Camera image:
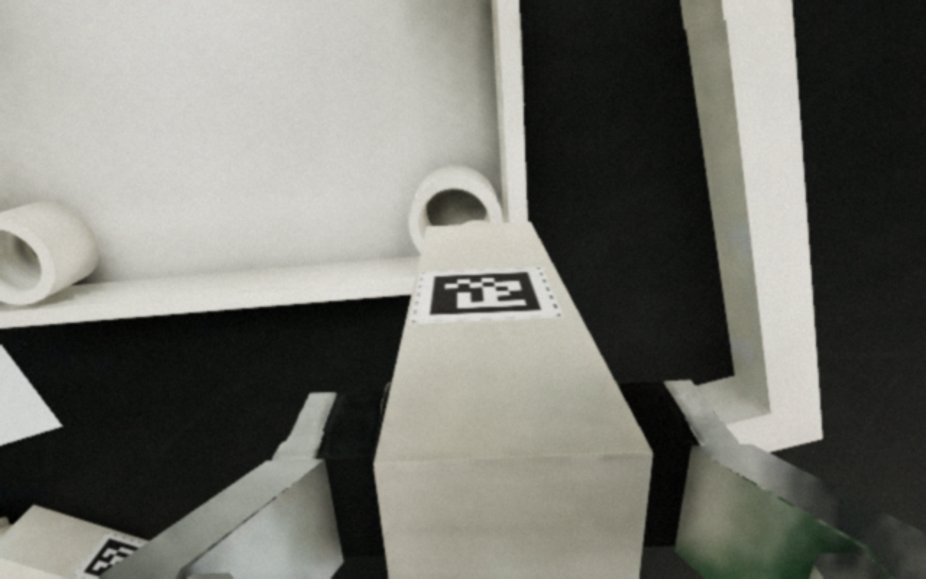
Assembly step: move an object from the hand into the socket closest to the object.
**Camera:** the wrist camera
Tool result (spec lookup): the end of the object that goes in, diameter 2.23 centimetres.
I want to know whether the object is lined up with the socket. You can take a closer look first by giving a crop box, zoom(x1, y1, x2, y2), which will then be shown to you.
zoom(360, 150, 560, 350)
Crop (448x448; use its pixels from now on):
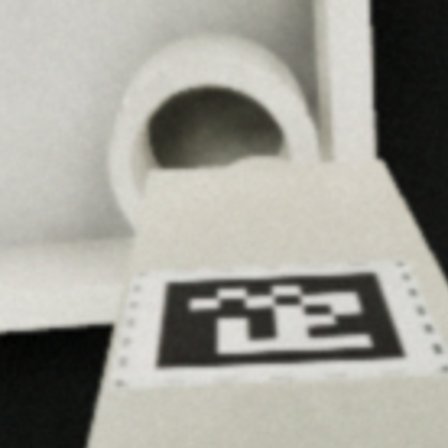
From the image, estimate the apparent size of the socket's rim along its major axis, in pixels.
157 px
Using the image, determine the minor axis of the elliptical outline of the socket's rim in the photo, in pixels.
152 px
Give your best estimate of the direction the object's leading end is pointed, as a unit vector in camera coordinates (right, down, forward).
[-0.01, -0.37, 0.93]
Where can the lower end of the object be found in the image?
[262, 218]
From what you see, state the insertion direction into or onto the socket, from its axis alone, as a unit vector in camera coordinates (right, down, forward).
[-0.01, -0.37, 0.93]
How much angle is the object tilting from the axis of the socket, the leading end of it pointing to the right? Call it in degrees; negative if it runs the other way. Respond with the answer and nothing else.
0.1
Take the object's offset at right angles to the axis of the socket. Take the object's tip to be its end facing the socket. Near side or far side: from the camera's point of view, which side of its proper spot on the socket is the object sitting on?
Far side
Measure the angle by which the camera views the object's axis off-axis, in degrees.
17.1°
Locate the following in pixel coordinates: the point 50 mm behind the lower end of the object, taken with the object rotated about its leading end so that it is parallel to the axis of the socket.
[278, 348]
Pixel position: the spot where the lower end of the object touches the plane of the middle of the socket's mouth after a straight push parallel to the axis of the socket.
[262, 210]
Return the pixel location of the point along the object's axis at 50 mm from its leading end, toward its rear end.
[278, 347]
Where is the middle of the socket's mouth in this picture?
[211, 164]
